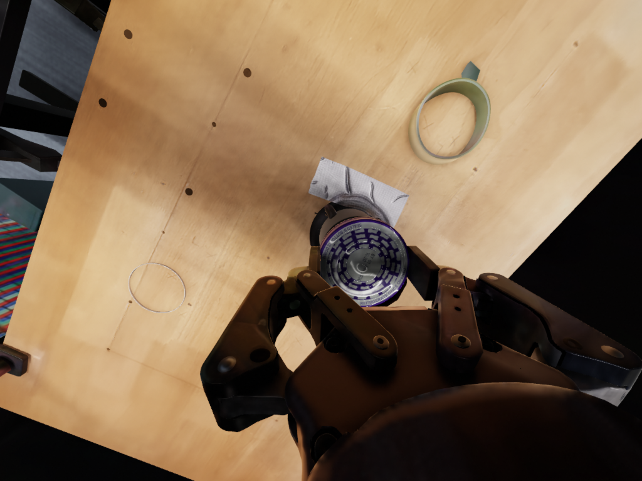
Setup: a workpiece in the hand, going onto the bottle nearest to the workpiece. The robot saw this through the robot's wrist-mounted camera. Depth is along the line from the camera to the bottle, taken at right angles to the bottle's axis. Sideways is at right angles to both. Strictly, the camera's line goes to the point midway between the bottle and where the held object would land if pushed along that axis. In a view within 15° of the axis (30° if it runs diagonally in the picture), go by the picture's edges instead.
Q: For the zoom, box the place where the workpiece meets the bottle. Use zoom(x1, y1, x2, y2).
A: zoom(240, 170, 460, 390)
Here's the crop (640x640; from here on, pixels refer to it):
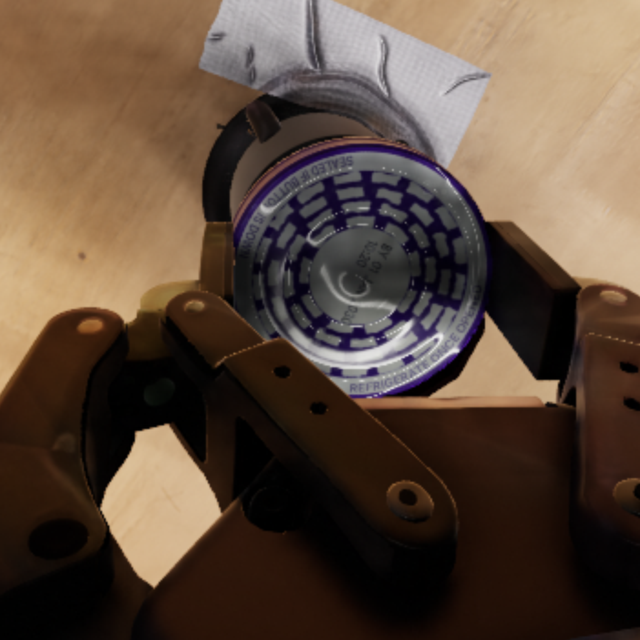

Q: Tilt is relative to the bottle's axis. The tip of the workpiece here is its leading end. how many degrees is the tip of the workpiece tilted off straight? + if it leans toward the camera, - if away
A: -4°

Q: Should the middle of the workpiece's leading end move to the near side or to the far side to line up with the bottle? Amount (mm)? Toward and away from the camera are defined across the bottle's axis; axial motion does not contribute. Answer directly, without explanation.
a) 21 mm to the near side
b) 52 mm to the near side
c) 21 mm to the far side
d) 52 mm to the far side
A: c

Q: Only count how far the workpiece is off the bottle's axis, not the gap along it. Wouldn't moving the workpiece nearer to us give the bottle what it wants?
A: No
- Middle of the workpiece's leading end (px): x=353, y=267
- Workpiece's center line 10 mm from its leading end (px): x=361, y=279
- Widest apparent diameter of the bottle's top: 219 px
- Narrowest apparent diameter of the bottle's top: 193 px
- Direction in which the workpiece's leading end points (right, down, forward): [-0.02, -0.20, 0.98]
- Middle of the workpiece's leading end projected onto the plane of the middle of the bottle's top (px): x=347, y=255
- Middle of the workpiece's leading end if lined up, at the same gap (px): x=385, y=333
